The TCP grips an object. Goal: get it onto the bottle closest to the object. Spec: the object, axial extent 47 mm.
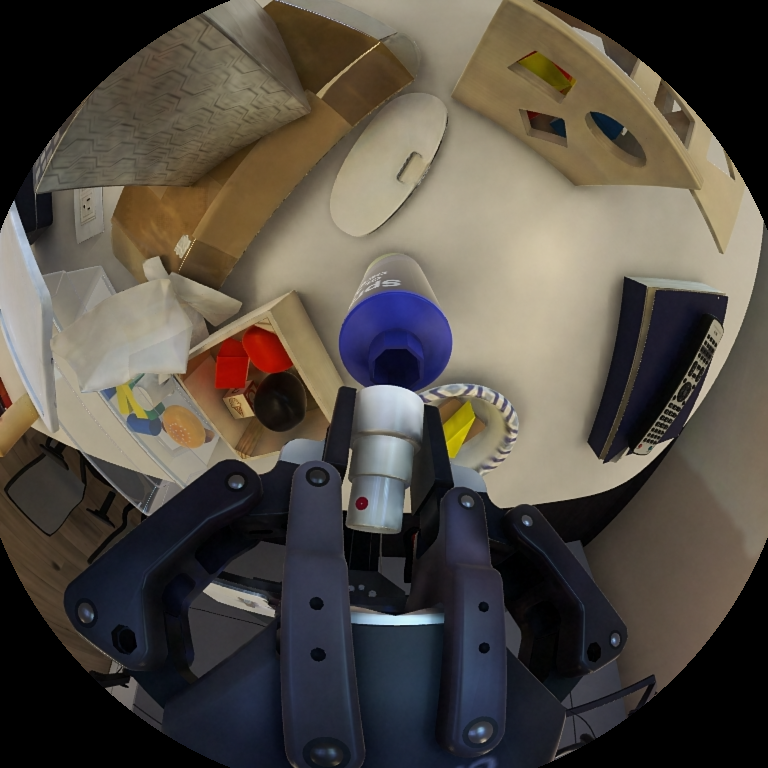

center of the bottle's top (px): (396, 370)
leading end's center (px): (388, 405)
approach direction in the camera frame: [0.03, -0.54, 0.84]
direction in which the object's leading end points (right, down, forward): [0.10, -0.81, 0.58]
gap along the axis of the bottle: 6.7 mm
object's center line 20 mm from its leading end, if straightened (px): (387, 441)
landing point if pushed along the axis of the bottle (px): (388, 395)
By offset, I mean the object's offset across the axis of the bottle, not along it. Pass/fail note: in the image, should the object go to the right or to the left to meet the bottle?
To the right
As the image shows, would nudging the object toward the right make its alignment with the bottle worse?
No
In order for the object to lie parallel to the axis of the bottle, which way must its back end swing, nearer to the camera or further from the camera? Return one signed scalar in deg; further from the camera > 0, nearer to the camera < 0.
-22
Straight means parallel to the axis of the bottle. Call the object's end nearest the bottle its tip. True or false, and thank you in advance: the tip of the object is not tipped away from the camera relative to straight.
True
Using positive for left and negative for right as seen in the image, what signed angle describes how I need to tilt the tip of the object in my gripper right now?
5°
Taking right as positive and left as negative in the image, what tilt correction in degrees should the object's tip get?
-5°
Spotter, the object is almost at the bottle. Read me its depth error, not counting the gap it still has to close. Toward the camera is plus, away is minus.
-11.3 mm
